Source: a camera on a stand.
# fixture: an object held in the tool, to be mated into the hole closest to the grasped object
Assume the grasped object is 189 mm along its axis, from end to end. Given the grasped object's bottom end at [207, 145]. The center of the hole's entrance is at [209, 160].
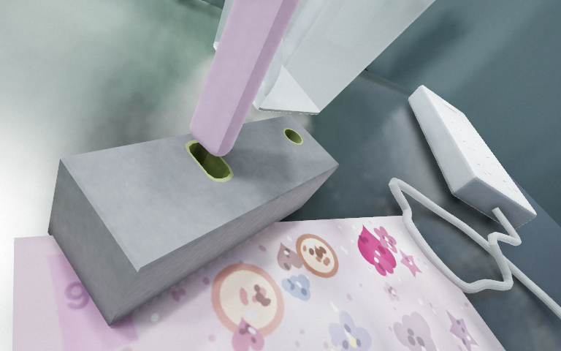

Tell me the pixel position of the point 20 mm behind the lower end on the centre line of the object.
[229, 88]
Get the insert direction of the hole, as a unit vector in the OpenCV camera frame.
[-0.50, 0.65, 0.57]
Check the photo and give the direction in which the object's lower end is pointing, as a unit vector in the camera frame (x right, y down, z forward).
[-0.43, 0.74, 0.51]
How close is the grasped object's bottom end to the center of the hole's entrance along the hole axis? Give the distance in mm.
4.9 mm
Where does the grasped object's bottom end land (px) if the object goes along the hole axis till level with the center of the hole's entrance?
[201, 155]
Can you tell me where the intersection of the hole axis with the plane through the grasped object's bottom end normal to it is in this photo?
[215, 149]
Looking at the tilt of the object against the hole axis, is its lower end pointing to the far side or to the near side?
Near side
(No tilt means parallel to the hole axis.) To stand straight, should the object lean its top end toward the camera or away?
toward
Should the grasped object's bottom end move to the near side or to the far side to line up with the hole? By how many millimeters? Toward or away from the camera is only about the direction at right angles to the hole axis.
0.0 mm
